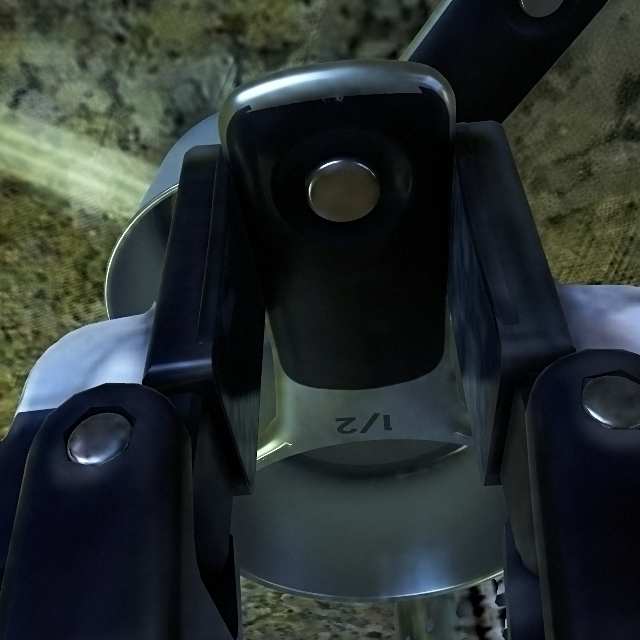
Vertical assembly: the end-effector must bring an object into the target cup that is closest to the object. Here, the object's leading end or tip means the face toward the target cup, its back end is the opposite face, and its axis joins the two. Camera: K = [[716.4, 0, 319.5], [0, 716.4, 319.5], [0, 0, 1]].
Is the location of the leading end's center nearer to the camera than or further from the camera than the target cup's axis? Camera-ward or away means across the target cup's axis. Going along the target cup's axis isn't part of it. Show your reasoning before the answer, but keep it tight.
Leading end at (370, 400), target cup at (276, 315)
Gap along the axis ≈ 22.9 mm
Pushed straight in, it lands at (363, 335)
Its miss has a component of 23.2 px further from the camera
Scale that way ≈ 2.9 px/mm
Offset = 23.2 / 2.9 = 8.0 mm
Answer: Further
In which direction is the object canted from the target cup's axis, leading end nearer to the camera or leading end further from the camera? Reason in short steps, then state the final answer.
If it were straight, the object would be seen about 47° from end-on
It's seen about 54° from end-on
Its back end leans 54 - 47 = 7° further from the camera, so its leading end points nearer to the camera
Answer: Nearer
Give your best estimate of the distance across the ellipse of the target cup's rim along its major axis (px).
330
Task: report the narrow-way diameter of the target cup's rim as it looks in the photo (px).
253
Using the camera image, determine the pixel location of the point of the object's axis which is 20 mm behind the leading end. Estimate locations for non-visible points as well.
(376, 473)
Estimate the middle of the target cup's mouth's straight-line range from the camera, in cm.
18.4 cm
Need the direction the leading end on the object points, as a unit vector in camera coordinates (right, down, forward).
[-0.02, -0.73, 0.68]
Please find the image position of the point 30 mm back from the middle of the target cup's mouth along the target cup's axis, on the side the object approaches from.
(273, 401)
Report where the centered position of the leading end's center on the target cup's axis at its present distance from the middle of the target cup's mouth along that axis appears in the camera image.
(274, 379)
